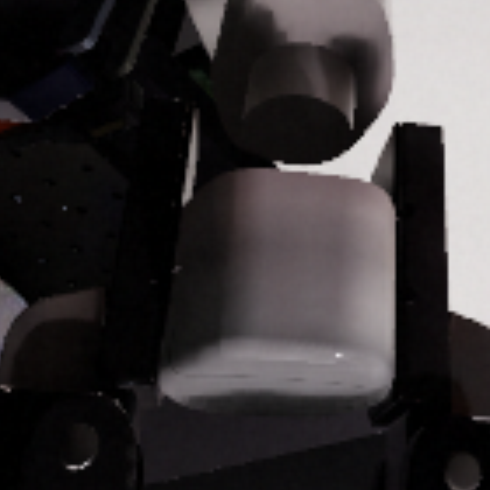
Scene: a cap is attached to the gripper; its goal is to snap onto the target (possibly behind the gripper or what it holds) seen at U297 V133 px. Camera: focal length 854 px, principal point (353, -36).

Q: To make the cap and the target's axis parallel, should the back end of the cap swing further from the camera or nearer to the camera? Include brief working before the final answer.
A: If it were straight, the cap would be seen about 57° from end-on
It's seen about 72° from end-on
Its back end leans 72 - 57 = 15° further from the camera, so its leading end points nearer to the camera
=> Nearer

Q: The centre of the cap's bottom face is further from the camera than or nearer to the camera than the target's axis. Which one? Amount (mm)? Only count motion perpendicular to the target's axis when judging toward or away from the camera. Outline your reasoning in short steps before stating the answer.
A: Leading end at (286, 229), target at (297, 133)
Gap along the axis ≈ 19.0 mm
Pushed straight on, it lands at (295, 125)
Its miss has a component of 7.4 px nearer to the camera
Scale that way ≈ 4.05 px/mm
Offset = 7.4 / 4.05 = 1.8 mm
=> 1.8 mm nearer

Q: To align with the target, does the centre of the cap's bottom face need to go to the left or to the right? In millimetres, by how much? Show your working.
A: Leading end at (286, 229), target at (297, 133)
Gap along the axis ≈ 19.0 mm
Pushed straight on, it lands at (295, 125)
Its miss has a component of 2.9 px to the left
Scale that way ≈ 6.23 px/mm
Offset = 2.9 / 6.23 = 0.5 mm
=> 0.5 mm right
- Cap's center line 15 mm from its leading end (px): (277, 341)
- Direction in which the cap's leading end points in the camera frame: [0.03, -0.81, 0.58]
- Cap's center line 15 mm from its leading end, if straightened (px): (277, 330)
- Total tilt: 15°
